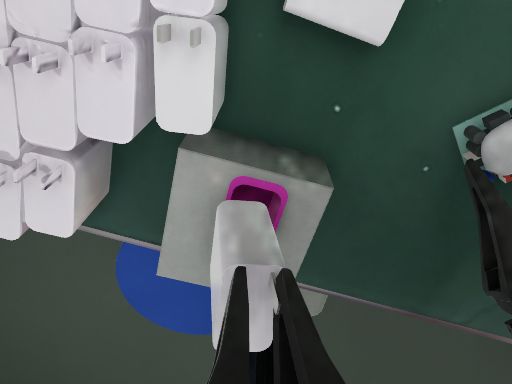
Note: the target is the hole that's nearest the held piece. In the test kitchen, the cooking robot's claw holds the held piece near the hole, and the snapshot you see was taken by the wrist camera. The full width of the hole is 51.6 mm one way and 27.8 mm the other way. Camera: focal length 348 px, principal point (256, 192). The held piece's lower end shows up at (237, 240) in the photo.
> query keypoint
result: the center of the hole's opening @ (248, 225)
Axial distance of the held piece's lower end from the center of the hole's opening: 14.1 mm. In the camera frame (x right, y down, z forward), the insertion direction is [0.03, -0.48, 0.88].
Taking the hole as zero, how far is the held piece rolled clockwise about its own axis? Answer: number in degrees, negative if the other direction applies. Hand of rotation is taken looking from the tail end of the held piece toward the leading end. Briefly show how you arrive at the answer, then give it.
Across its leading end, its midline runs from (213, 239) to (261, 241)
Matched to the hole, that would run from (213, 237) to (261, 243)
So it's rolled about 6° counterclockwise
So: -6
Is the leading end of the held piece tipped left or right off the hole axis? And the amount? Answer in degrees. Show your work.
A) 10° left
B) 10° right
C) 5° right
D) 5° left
Leading end at (237, 240)
50 mm back along its center line: (248, 310)
If it were straight, that would be at (228, 311)
The difference has a component of 19.9 px right
At about 2.36 px/mm, that's 19.9 / 2.36 = 8.4 mm
Its tail end leans asin(8.4 / 50) = 10° that way, so its leading end points left
So: A
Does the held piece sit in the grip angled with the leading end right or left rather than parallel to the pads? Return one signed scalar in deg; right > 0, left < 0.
-2
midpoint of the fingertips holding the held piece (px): (260, 272)
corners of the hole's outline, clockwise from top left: (235, 181), (284, 194), (259, 264), (215, 253)
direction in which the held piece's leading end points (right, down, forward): [-0.14, -0.47, 0.87]
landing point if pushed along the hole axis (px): (239, 226)
